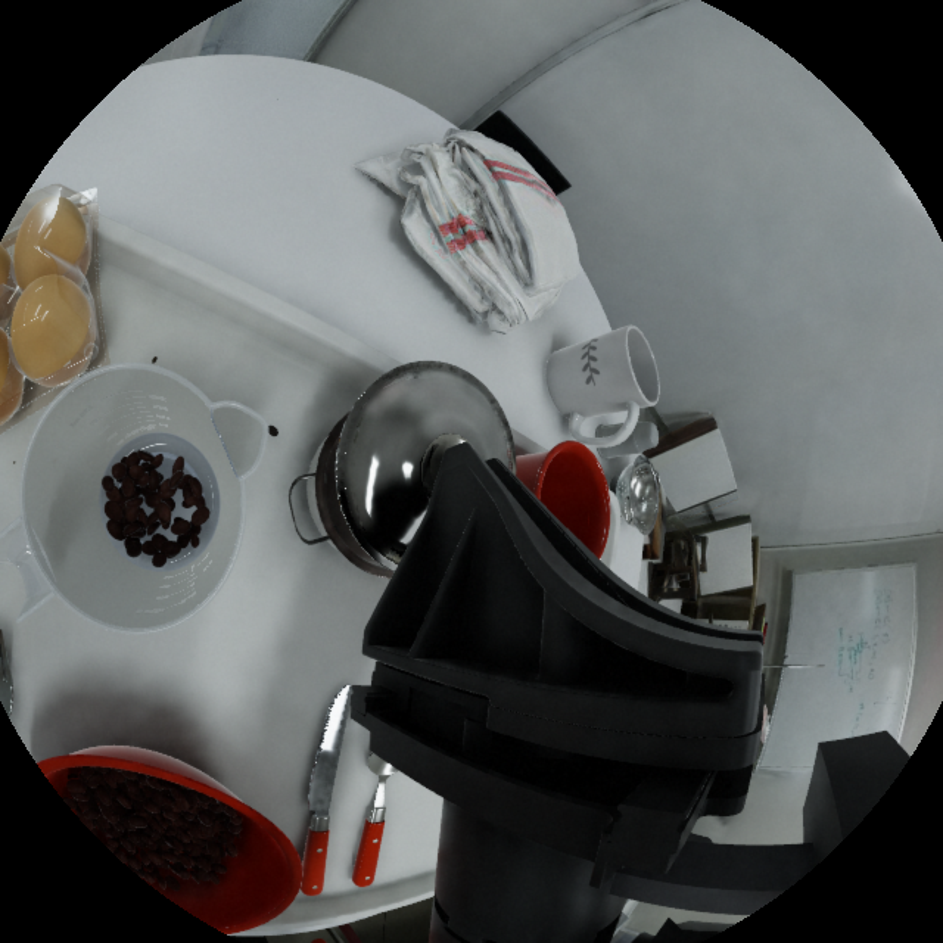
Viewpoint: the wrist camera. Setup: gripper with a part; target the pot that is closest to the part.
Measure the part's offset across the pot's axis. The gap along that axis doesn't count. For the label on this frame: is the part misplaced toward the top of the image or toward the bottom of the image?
Top

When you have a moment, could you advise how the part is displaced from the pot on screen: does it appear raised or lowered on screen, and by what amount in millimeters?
Raised, 5.6 mm

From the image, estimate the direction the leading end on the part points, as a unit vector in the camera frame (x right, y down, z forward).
[-0.65, -0.03, 0.76]

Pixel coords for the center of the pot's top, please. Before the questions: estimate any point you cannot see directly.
(404, 486)

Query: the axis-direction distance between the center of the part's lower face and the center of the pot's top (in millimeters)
45.5 mm

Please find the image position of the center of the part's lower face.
(440, 470)

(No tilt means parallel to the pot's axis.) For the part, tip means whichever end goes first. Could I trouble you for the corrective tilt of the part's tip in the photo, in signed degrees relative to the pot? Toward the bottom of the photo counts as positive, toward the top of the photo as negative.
+7°

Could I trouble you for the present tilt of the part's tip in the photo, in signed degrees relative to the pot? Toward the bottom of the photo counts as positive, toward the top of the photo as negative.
-7°

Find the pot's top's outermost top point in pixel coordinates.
(393, 396)

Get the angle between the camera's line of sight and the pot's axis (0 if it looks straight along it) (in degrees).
31°

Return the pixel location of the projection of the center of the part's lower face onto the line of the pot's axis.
(457, 481)

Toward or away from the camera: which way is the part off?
Toward the camera

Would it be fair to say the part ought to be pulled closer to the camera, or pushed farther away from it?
pushed

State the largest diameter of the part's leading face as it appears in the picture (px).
216 px

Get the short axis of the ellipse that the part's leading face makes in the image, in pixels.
179 px
